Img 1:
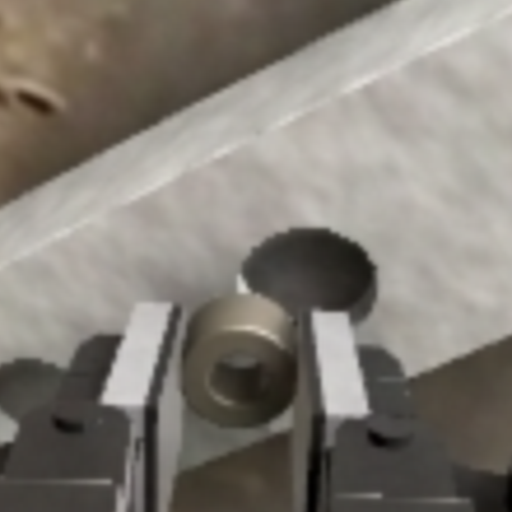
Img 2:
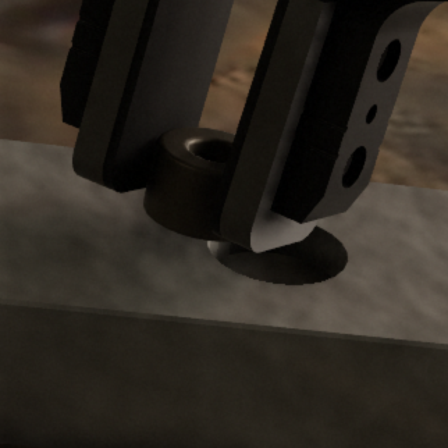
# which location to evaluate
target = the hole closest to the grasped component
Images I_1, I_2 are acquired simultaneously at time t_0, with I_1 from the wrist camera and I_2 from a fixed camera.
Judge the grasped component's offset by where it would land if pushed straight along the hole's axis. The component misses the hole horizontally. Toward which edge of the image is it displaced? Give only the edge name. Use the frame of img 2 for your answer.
left
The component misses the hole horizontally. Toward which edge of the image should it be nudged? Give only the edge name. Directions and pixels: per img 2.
right
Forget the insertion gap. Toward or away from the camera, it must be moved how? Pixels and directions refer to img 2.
Away from the camera
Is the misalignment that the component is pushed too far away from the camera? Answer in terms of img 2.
No
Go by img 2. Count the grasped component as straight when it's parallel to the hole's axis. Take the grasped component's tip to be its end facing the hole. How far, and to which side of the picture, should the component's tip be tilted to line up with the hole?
4° to the right
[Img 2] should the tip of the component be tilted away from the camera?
yes
